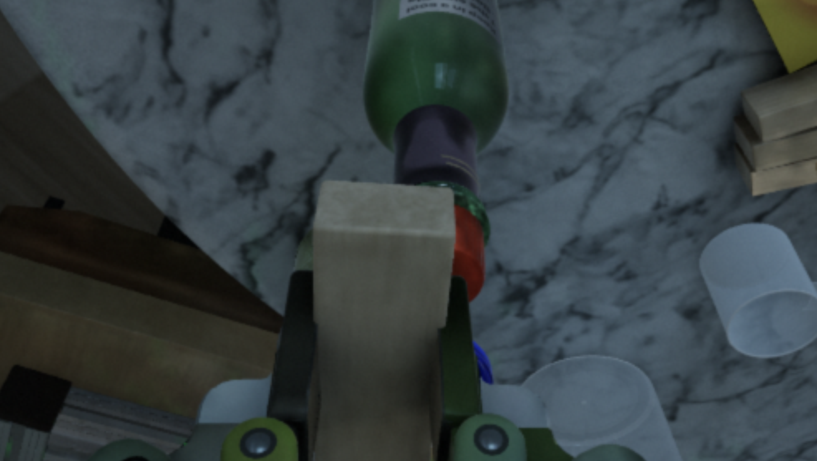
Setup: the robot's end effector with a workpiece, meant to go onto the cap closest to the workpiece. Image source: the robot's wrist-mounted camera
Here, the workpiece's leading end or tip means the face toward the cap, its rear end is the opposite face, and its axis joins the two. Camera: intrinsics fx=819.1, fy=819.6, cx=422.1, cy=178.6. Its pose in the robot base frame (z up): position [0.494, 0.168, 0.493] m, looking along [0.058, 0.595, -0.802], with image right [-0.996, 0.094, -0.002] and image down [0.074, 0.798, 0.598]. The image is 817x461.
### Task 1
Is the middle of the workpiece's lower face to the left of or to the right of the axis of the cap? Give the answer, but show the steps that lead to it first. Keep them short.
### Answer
Leading end at (380,325), cap at (438,280)
Gap along the axis ≈ 22.2 mm
Pushed straight on, it lands at (384,255)
Its miss has a component of 54.4 px to the left
Scale that way ≈ 4.17 px/mm
Offset = 54.4 / 4.17 = 13.0 mm
=> Left
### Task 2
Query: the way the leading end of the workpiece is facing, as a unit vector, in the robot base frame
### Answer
[0.02, 0.05, -1.00]
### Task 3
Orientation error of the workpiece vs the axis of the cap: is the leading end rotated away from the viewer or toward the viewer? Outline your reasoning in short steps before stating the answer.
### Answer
If it were straight, the workpiece would be seen about 47° from end-on
It's seen about 44° from end-on
Its rear end leans 47 - 44 = 3° toward the viewer, so its leading end points away from the viewer
=> Away
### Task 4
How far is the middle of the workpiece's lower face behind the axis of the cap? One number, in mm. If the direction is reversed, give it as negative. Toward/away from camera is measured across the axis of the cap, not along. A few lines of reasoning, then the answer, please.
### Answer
Leading end at (380,325), cap at (438,280)
Gap along the axis ≈ 22.2 mm
Pushed straight on, it lands at (384,255)
Its miss has a component of 24.1 px toward the viewer
Scale that way ≈ 3.07 px/mm
Offset = 24.1 / 3.07 = 7.9 mm
=> -7.9
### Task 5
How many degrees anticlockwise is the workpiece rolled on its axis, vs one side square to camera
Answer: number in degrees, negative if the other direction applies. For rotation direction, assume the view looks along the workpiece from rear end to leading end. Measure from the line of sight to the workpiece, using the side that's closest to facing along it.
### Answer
-1
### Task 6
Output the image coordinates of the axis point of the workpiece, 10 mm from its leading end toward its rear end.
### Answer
(379,359)
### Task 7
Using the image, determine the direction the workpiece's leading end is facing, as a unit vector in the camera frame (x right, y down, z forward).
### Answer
[-0.02, -0.56, 0.83]
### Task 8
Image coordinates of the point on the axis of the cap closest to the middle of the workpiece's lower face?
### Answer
(439,350)
